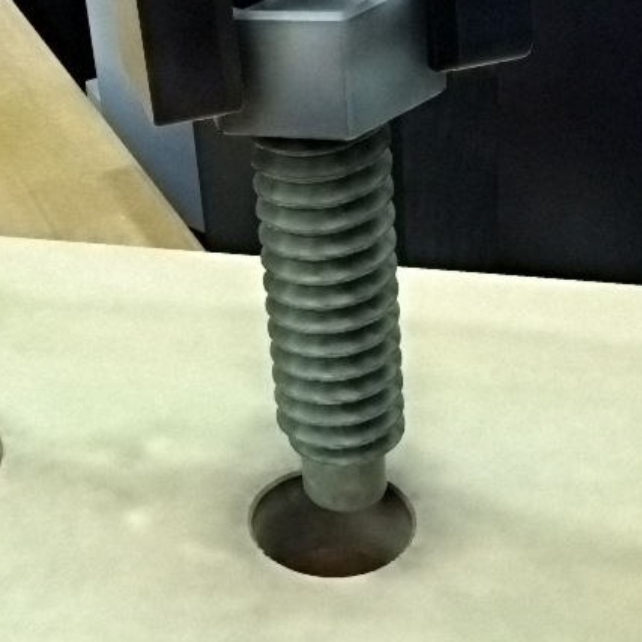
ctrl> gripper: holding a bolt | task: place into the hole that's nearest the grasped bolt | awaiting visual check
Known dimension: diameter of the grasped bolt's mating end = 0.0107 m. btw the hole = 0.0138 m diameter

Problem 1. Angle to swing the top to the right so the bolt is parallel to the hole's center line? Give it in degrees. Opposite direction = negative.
1
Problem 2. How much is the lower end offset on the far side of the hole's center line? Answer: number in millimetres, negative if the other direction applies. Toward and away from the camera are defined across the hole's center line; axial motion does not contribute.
3.8
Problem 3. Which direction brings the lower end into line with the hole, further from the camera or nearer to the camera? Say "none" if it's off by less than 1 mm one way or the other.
nearer
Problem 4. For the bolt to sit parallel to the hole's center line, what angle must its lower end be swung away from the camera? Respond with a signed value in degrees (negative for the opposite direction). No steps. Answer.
1
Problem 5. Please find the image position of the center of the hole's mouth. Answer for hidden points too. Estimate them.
[330, 519]
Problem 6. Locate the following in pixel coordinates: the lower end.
[345, 488]
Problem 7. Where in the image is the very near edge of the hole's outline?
[333, 575]
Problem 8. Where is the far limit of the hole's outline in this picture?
[327, 468]
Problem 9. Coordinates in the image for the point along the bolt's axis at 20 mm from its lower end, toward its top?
[331, 308]
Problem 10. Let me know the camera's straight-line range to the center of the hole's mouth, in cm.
14.4 cm
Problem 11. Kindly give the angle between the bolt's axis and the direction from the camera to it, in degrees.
49
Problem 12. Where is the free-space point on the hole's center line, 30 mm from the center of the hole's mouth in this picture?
[311, 238]
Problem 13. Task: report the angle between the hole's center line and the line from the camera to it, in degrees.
48
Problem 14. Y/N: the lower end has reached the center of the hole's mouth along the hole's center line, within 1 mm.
yes
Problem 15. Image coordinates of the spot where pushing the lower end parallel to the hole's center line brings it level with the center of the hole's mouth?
[345, 491]
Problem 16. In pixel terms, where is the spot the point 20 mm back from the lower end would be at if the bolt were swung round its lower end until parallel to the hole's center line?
[334, 309]
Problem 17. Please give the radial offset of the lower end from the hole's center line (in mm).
4.1
